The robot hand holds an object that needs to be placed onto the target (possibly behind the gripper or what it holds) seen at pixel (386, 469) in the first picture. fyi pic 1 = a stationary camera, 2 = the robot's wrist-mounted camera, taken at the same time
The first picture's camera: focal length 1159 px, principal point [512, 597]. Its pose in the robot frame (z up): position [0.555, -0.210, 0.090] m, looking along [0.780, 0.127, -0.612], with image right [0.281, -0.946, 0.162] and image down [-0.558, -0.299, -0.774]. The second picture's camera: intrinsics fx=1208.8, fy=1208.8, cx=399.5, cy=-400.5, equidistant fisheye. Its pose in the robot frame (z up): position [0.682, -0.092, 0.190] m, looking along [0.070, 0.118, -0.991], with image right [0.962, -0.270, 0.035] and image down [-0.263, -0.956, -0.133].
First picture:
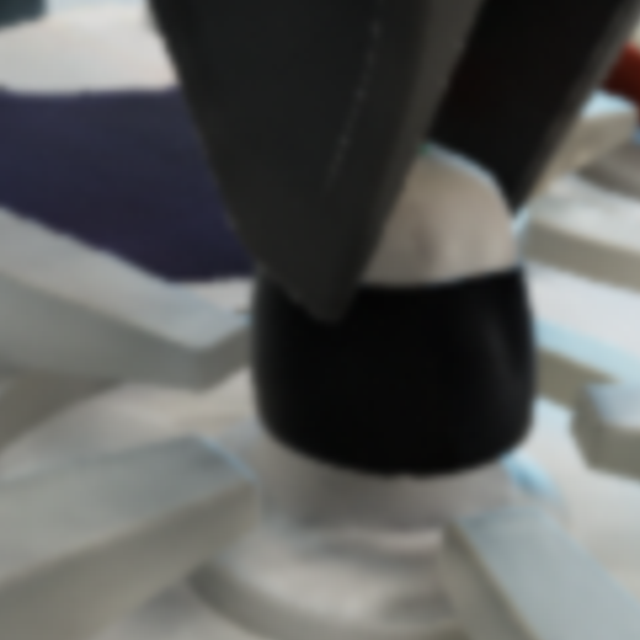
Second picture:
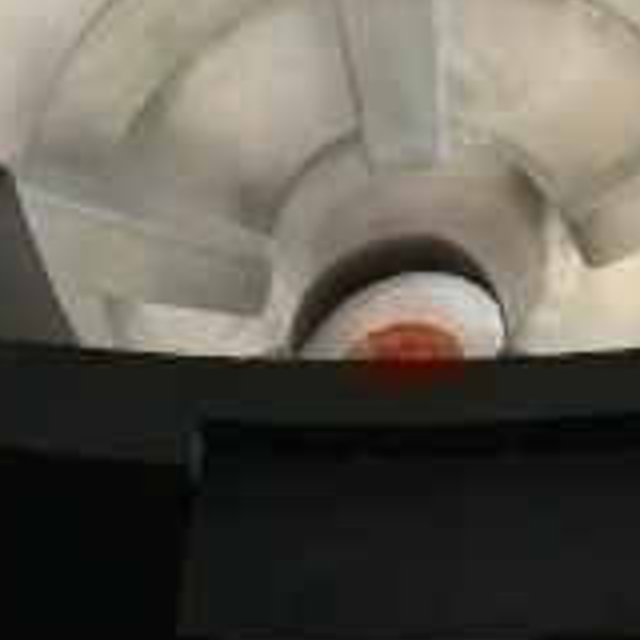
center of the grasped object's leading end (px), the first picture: [387, 421]
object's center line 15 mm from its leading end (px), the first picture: [387, 287]
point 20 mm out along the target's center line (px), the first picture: [403, 317]
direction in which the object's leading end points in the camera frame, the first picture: [-0.05, 0.86, 0.50]
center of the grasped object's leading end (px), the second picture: [389, 332]
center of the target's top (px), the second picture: [423, 285]
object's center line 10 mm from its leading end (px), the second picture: [396, 352]
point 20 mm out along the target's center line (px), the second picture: [431, 342]
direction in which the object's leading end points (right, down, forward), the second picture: [-0.10, 0.30, 0.95]
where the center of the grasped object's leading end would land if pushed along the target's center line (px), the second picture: [387, 303]
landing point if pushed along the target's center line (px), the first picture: [379, 497]
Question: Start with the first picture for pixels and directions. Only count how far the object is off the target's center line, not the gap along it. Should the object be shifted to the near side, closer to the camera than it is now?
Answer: No
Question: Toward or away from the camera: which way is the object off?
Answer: Toward the camera
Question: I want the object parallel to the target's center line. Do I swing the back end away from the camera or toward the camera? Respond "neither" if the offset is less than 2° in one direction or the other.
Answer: toward
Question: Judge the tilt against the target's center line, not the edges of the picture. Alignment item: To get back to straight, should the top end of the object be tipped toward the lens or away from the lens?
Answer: The top end should be tipped 9° toward the lens.
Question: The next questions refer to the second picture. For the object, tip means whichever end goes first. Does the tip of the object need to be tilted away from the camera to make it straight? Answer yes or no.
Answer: no
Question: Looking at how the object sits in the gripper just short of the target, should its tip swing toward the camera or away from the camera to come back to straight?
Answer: Its tip should swing 9° toward the camera.
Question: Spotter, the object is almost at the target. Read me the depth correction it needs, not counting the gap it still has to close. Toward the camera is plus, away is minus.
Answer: +3 mm
